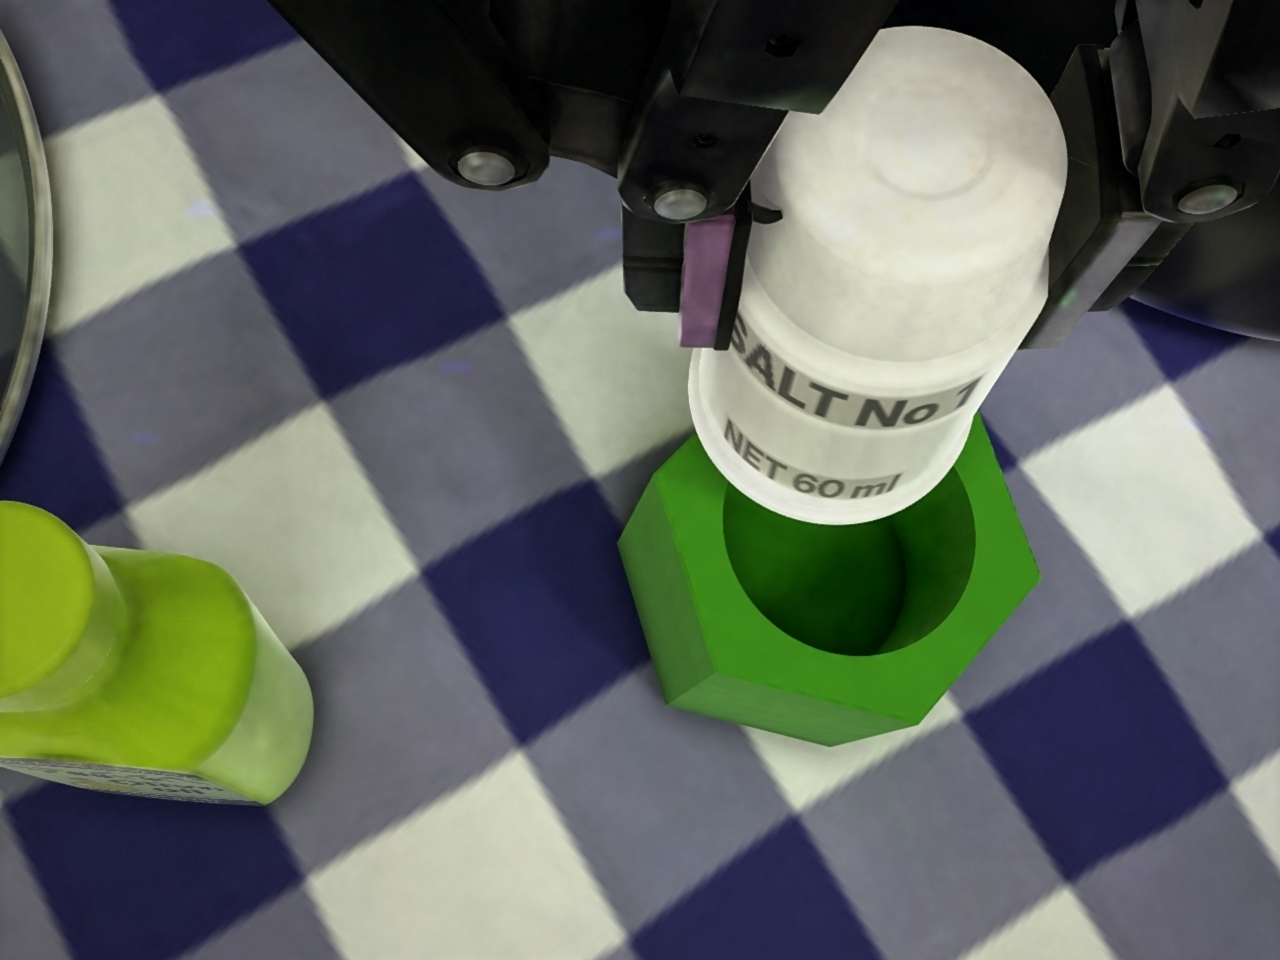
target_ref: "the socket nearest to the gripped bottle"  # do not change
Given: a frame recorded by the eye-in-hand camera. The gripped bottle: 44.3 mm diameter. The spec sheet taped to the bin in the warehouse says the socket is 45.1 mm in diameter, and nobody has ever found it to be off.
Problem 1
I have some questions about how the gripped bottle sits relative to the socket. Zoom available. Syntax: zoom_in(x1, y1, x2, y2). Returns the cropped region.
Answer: zoom_in(340, 10, 1090, 760)
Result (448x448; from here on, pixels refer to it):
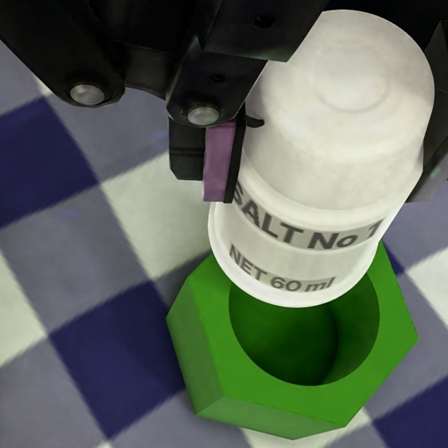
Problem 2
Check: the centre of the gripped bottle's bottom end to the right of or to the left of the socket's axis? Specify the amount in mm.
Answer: 10 mm left
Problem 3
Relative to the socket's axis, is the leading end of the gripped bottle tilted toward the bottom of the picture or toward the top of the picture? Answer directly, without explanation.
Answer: down
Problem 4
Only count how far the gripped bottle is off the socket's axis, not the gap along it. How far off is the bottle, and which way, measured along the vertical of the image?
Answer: 16 mm toward the top
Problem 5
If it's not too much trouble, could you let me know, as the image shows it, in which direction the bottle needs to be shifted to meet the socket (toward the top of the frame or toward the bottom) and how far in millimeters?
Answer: Toward the bottom of the frame, 16 mm
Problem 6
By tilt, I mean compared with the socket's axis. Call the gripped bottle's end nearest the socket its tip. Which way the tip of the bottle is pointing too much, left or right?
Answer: It points too much to the right.
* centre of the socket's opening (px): (305, 307)
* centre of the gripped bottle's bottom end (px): (292, 226)
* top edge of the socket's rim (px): (301, 234)
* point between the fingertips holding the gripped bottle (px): (310, 166)
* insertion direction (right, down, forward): [-0.14, 0.27, 0.95]
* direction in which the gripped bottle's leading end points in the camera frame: [0.00, 0.30, 0.95]
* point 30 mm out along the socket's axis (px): (340, 279)
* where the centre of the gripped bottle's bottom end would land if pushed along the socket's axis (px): (269, 255)
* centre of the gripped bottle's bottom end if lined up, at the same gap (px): (333, 285)
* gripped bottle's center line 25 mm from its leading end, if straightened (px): (323, 189)
